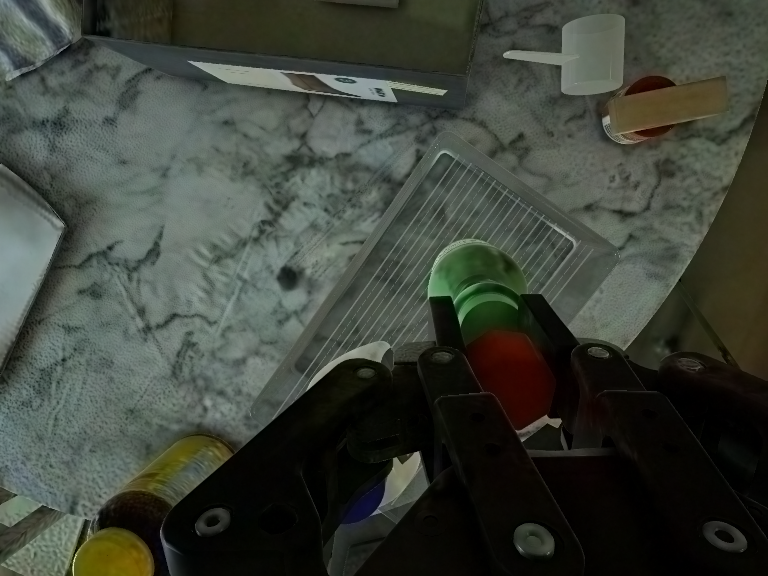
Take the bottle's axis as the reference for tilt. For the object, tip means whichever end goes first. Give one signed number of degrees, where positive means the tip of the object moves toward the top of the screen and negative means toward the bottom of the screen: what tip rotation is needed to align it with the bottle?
-15
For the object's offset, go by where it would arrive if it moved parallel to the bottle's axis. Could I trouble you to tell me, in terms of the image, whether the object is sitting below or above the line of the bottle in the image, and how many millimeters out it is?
Below, 4.0 mm
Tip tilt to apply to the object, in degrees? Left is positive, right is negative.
-7°
